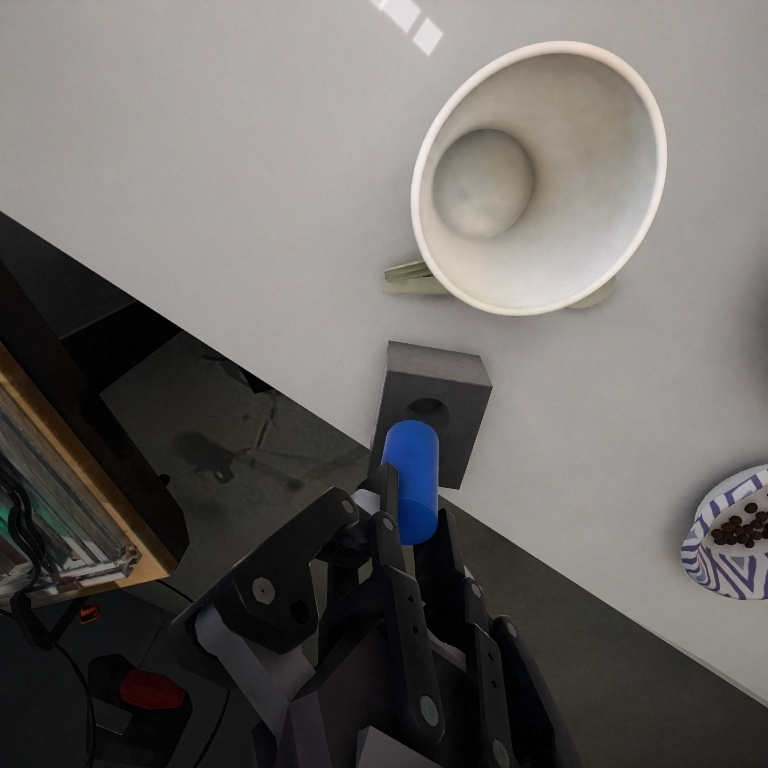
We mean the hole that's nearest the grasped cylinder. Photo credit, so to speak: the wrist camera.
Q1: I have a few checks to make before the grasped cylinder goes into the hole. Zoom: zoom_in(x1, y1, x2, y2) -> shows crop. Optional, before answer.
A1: zoom_in(280, 330, 540, 590)
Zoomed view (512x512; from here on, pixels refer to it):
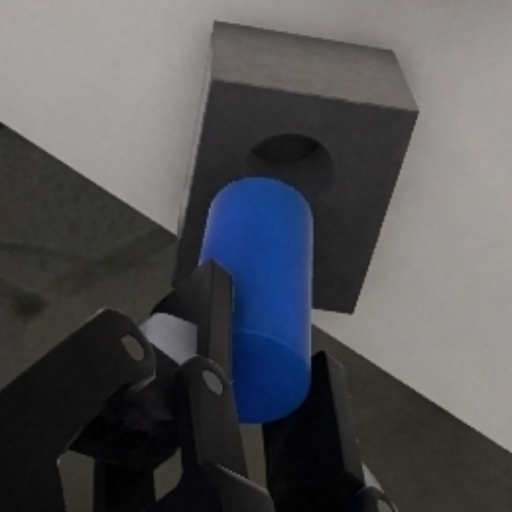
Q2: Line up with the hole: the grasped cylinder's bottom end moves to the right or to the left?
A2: right
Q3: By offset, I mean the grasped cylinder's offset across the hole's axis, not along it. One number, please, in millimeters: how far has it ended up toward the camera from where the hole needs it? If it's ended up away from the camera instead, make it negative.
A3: +7.2 mm
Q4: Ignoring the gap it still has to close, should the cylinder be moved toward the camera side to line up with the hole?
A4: No
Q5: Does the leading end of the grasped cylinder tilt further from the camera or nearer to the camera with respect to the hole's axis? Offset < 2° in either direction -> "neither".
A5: neither
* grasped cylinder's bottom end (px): [260, 219]
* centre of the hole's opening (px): [288, 174]
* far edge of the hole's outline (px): [290, 212]
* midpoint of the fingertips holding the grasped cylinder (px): [246, 334]
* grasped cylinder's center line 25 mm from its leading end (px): [254, 277]
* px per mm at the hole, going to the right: 3.1
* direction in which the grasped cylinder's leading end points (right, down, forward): [0.12, -0.49, 0.87]
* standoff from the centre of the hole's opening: 34.8 mm
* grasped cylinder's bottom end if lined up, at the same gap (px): [295, 237]
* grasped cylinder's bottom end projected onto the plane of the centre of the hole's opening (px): [257, 157]
